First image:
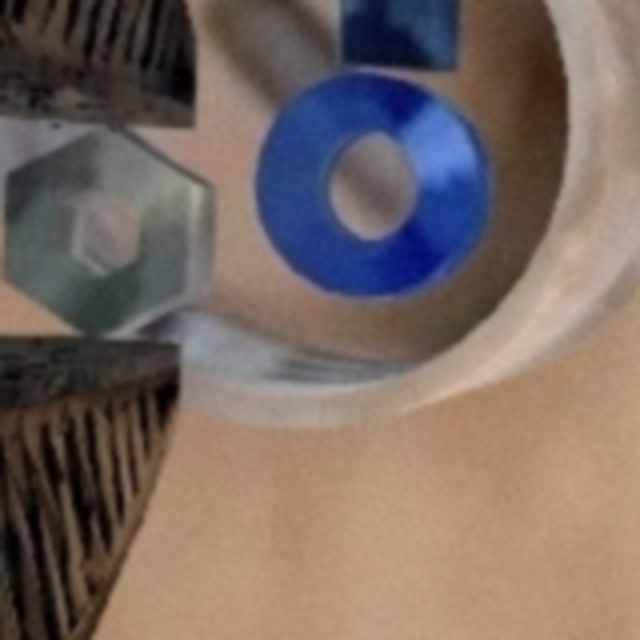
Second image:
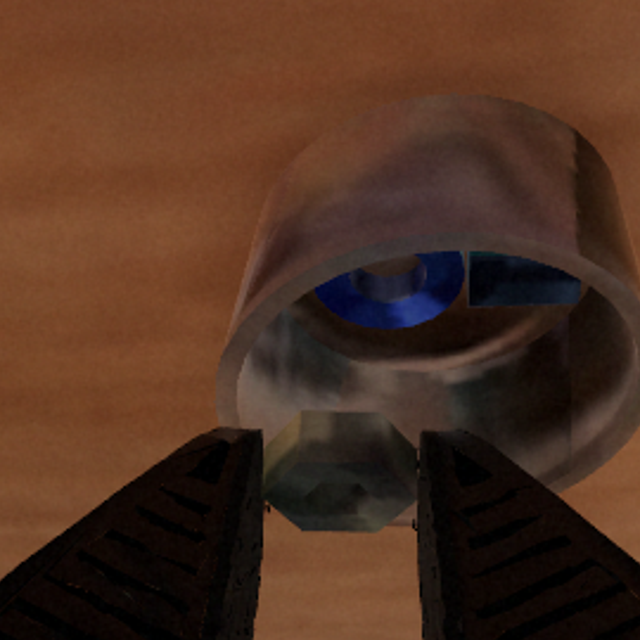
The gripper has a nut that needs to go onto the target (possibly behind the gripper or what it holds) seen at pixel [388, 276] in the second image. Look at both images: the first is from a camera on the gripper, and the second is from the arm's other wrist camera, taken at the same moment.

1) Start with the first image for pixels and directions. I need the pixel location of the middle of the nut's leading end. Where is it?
(124, 233)
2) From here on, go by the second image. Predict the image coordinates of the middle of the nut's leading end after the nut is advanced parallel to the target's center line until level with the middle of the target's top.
(341, 239)
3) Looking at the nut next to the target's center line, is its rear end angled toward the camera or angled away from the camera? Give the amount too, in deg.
away, 5 deg
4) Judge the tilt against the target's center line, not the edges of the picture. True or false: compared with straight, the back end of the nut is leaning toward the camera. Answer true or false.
false
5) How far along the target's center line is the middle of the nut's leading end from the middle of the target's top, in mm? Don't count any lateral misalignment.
27 mm
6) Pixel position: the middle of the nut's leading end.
(340, 448)
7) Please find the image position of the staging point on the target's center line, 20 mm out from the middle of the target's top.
(393, 426)
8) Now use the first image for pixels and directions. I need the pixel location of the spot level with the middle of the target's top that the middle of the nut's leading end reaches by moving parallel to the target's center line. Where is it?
(288, 248)
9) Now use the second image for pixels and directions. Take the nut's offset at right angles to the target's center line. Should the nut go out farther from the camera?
Yes
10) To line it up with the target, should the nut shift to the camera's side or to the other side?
the other side
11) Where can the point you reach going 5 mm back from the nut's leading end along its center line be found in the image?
(339, 498)
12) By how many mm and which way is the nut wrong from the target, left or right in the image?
5 mm left
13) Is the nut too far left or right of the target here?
left
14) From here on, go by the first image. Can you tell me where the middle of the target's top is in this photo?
(363, 184)
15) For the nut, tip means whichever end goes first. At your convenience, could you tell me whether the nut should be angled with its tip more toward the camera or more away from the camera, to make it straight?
Toward
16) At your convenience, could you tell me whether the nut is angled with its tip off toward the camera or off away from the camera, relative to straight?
Away
